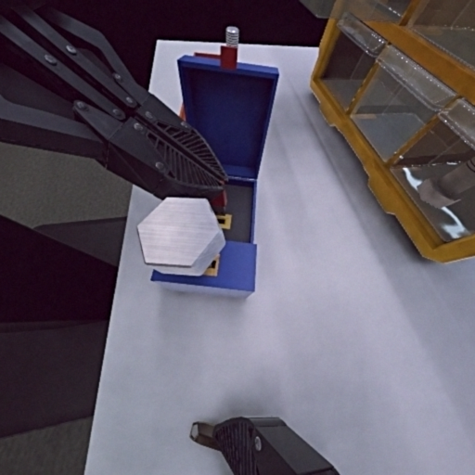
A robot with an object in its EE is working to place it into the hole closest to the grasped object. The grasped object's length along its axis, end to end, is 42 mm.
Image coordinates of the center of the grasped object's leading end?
[220, 214]

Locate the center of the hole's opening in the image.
[219, 220]

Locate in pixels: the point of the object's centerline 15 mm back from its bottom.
[218, 204]

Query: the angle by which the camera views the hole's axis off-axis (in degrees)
31

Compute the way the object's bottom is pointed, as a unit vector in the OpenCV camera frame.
[0.04, 0.48, 0.87]

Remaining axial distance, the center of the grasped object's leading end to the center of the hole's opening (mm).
12 mm

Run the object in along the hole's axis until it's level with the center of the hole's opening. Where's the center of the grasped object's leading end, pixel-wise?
[220, 220]

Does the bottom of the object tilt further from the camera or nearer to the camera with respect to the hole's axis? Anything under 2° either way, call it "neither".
nearer

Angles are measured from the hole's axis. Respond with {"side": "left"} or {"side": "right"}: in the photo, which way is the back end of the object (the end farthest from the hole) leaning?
{"side": "left"}

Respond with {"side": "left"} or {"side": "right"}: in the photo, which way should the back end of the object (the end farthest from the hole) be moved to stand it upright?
{"side": "right"}

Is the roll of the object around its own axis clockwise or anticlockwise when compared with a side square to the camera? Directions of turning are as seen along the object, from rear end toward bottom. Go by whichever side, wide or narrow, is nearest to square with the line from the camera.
clockwise
